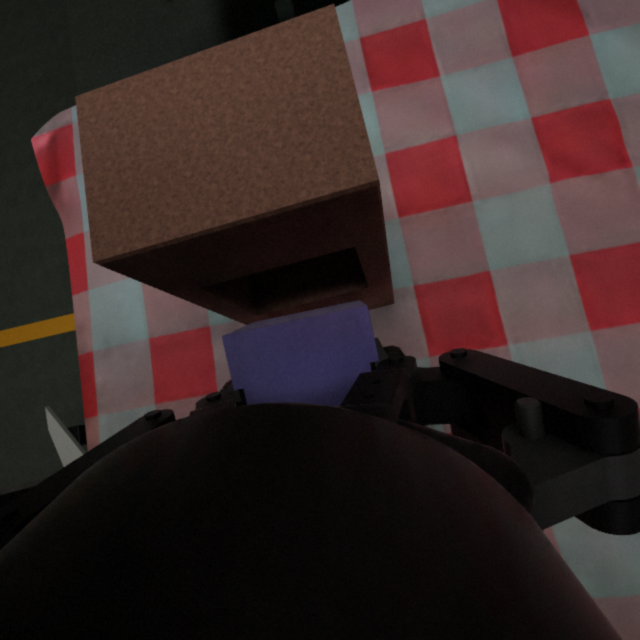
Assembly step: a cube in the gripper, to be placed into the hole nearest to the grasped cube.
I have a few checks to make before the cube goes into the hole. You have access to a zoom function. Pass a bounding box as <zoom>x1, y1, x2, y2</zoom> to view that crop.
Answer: <zoom>130, 150, 460, 480</zoom>
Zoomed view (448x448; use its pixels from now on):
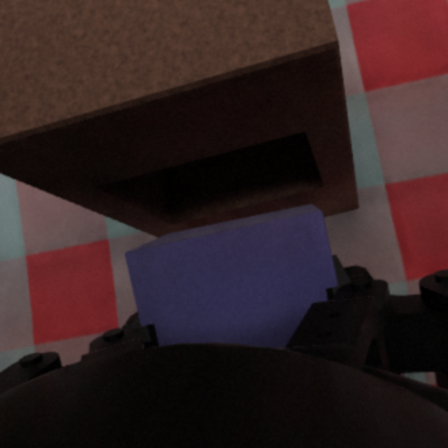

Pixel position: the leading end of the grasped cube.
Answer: [231, 223]

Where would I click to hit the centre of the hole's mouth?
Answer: [225, 186]

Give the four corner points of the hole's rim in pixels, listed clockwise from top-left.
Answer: [95, 187], [305, 130], [324, 186], [171, 224]

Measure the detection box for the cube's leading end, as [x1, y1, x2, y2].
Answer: [123, 202, 322, 250]

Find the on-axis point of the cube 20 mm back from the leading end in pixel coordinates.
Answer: [246, 289]

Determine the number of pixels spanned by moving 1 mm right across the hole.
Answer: 3.5

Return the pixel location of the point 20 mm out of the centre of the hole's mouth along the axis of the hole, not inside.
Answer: [239, 253]

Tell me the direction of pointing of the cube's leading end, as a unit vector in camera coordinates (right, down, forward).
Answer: [-0.21, -0.98, -0.06]

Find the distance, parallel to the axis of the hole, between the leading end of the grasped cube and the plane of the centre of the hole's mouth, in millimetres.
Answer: 10.0 mm

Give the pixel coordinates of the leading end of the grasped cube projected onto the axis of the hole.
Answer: [232, 219]

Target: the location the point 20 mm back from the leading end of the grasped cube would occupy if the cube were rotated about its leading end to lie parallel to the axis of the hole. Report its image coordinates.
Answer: [245, 290]

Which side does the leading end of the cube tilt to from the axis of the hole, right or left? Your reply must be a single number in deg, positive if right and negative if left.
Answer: -1

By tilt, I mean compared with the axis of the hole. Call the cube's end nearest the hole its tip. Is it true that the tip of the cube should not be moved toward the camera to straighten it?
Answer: Yes

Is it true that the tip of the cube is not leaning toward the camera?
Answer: No

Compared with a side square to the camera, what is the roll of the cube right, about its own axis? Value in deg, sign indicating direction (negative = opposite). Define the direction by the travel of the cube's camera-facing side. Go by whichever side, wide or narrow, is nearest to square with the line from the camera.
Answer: -6

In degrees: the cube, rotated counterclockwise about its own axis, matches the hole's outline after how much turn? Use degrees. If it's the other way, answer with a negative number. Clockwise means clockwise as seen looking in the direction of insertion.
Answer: +5
